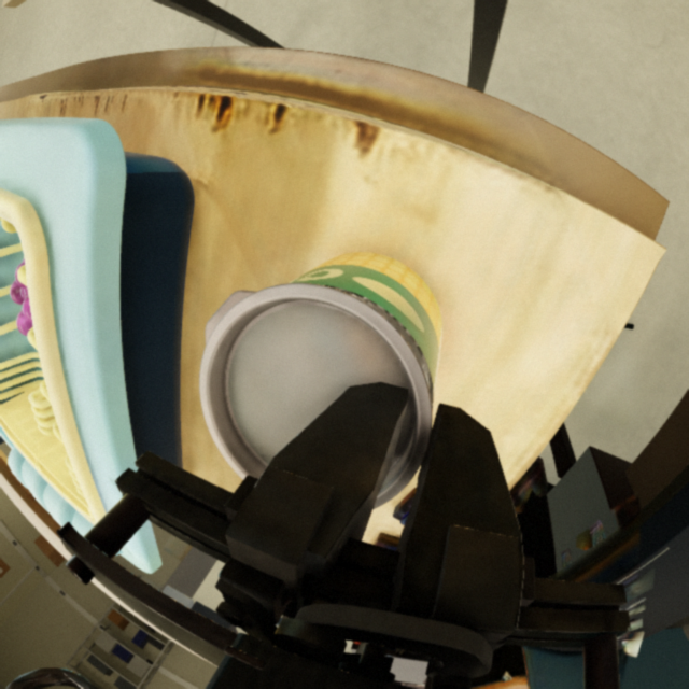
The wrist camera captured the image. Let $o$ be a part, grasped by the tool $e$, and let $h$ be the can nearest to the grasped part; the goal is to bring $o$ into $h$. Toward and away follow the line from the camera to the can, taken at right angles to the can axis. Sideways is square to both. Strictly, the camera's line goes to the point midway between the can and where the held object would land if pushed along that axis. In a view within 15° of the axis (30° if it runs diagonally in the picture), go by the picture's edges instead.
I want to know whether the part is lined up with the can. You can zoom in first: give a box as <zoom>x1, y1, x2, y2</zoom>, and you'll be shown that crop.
<zoom>180, 190, 550, 560</zoom>
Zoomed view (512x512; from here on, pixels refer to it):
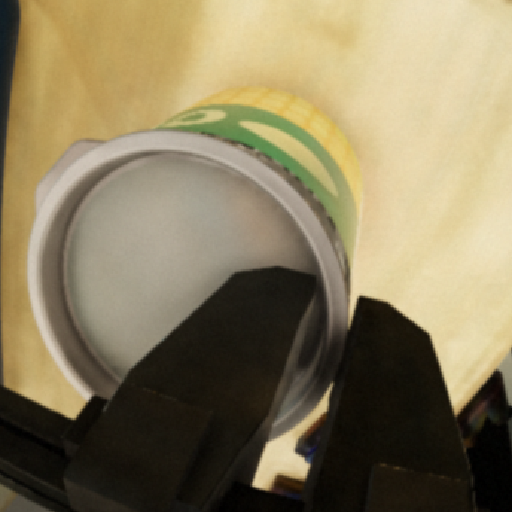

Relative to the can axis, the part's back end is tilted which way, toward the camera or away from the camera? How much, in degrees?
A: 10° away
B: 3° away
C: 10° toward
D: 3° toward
C

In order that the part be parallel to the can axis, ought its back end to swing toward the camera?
No

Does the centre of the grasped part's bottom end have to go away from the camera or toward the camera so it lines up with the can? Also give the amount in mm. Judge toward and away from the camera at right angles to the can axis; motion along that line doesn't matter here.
Away, 2.5 mm

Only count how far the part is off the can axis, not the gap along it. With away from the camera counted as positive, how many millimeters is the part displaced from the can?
-2.5 mm
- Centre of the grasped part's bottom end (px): (185, 295)
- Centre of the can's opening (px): (201, 274)
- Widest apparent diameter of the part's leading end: 281 px
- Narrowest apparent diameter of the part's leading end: 246 px
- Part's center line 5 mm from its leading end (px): (175, 305)
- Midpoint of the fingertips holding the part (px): (326, 334)
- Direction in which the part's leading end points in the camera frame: [0.29, -0.23, 0.93]
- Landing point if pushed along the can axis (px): (205, 265)
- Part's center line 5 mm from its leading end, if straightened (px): (175, 309)
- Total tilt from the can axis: 11°
